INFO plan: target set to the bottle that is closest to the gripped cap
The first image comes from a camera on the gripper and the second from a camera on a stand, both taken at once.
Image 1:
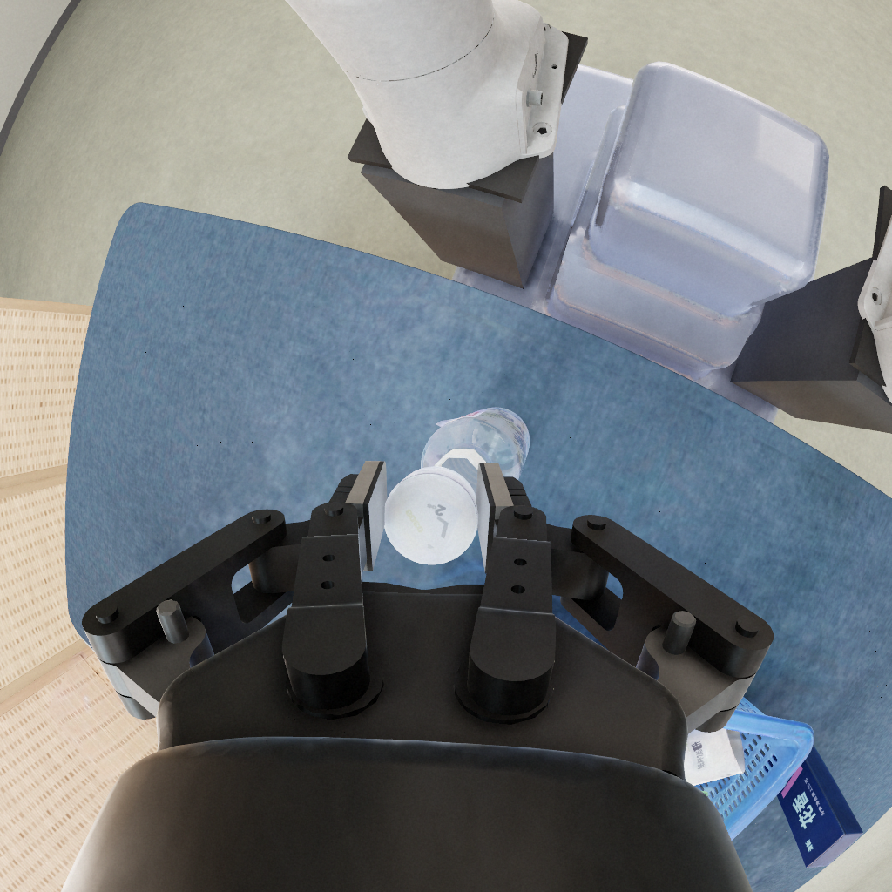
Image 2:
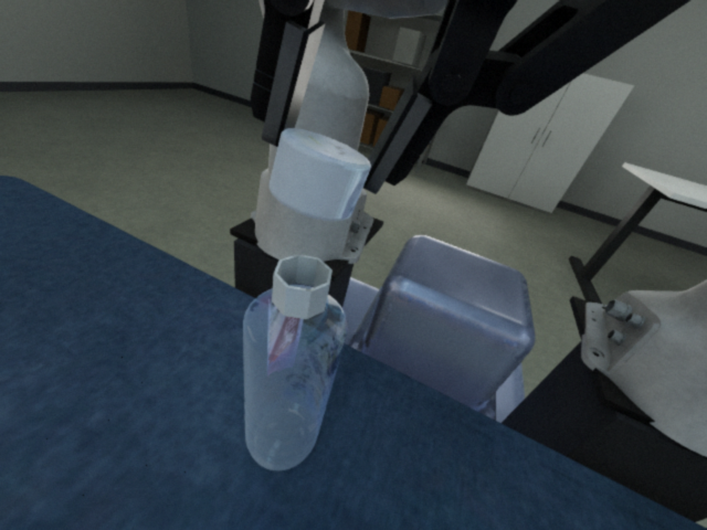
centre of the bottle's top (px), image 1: (456, 482)
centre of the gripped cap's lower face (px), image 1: (435, 508)
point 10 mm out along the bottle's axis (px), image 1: (451, 486)
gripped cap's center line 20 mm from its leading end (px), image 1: (430, 519)
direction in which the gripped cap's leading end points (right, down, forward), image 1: [0.07, -0.06, 1.00]
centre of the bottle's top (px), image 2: (303, 271)
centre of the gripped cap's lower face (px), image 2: (311, 200)
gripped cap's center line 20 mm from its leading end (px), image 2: (327, 150)
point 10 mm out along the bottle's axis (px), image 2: (306, 253)
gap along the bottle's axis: 0.037 m
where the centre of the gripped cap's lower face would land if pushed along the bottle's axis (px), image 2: (301, 274)
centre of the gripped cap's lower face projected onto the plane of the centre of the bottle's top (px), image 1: (454, 487)

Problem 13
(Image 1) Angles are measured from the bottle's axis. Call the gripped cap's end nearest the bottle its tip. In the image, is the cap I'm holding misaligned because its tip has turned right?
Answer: No

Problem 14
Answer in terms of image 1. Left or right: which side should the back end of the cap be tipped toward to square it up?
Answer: Left

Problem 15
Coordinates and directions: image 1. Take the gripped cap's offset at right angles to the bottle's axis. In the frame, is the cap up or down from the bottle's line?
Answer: It's down from the line in the frame.

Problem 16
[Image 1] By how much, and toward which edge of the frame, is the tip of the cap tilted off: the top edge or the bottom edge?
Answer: 4° toward the bottom edge

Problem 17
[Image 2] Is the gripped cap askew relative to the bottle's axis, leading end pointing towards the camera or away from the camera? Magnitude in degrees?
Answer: towards, 3 degrees

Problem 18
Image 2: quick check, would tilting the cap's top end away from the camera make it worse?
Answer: yes
